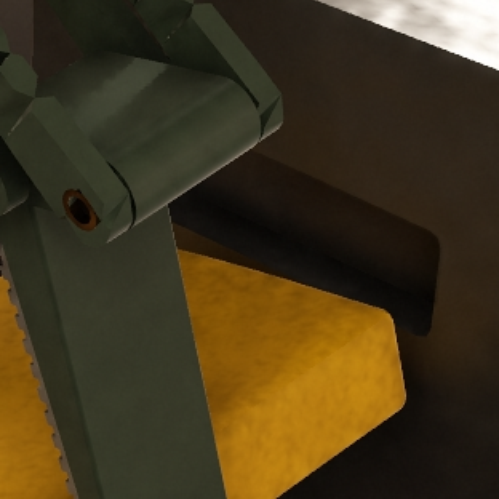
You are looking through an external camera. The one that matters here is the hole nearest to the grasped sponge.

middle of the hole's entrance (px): x=253, y=206
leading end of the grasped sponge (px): x=239, y=306
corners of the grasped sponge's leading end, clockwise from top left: x=83, y=217, x=394, y=305, x=411, y=404, x=105, y=306
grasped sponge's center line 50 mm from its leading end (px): x=35, y=439
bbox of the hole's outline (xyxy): [88, 80, 442, 341]
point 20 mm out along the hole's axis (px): x=180, y=242
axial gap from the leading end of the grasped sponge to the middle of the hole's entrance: 4 mm
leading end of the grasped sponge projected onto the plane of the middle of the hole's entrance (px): x=252, y=298
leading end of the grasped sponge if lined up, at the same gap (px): x=239, y=213
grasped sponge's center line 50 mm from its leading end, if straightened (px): x=44, y=412

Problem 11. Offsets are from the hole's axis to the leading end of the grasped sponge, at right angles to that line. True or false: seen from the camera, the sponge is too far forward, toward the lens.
False

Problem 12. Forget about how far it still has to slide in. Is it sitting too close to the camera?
No

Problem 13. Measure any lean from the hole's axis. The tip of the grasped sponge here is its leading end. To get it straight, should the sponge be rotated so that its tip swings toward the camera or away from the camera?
Away from the camera

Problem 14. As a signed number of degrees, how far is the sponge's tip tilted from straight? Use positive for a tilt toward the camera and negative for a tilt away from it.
+7°

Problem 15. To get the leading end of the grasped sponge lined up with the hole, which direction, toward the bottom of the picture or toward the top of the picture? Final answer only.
up

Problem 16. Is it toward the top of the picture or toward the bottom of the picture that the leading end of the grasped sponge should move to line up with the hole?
up

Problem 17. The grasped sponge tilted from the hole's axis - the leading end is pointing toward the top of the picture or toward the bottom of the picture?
up

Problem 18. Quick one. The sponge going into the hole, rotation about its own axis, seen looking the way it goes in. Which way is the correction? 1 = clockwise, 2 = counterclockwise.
1
